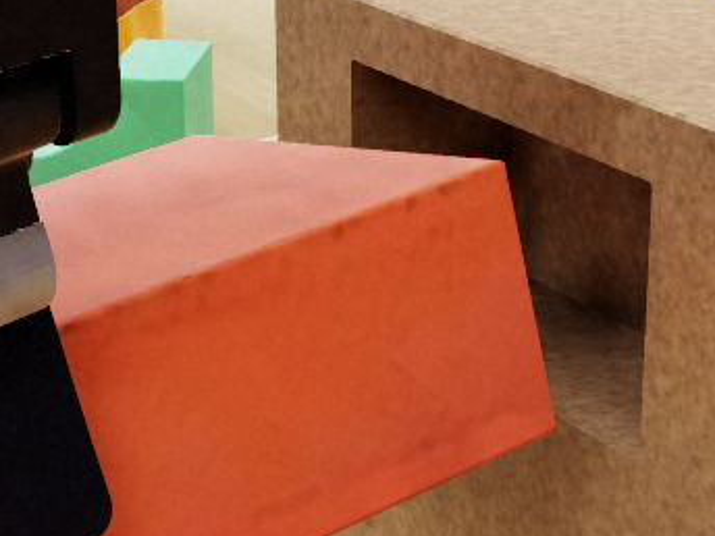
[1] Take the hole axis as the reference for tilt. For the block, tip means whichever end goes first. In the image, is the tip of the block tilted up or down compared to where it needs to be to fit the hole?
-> up
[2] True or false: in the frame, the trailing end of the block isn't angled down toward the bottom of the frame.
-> False
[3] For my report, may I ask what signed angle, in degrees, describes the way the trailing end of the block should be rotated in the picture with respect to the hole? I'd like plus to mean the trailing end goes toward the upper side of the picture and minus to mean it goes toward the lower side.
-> +9°
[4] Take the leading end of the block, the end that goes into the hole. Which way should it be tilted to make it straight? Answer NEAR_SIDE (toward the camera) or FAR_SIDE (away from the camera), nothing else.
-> NEAR_SIDE
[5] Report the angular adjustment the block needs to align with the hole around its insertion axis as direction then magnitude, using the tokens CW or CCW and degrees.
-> CW 10
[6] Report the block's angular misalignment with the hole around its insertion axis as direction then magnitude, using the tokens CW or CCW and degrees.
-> CCW 10
